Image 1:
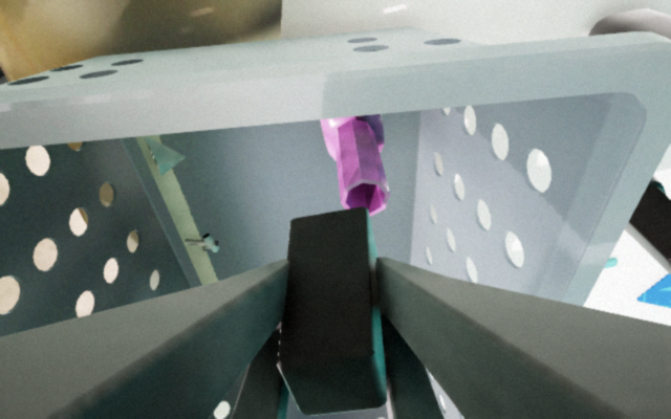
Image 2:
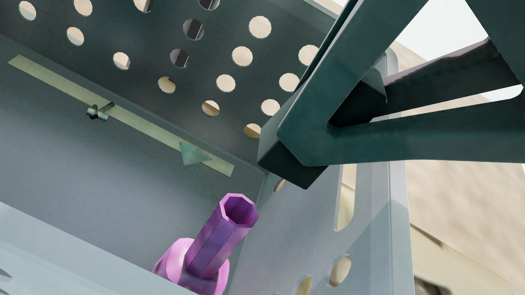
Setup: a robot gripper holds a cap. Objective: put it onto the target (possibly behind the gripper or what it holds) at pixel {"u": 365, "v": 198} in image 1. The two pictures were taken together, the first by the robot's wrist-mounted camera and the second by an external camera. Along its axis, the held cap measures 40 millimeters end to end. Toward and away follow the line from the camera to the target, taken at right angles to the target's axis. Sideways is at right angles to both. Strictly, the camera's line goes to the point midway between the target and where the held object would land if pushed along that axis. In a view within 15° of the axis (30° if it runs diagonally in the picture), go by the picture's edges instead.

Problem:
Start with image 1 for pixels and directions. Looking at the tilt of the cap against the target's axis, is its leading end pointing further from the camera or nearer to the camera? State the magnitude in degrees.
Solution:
further, 6°
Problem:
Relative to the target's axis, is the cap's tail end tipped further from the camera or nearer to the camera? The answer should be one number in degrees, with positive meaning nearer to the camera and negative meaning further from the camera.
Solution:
+6
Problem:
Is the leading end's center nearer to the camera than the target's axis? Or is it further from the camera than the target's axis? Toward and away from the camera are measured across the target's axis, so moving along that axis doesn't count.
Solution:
nearer
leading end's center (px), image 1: [336, 243]
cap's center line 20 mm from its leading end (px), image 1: [335, 302]
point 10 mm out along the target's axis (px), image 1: [369, 220]
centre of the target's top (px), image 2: [239, 210]
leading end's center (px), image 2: [283, 157]
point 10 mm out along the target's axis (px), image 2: [251, 193]
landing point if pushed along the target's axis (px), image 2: [255, 195]
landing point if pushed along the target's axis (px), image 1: [332, 191]
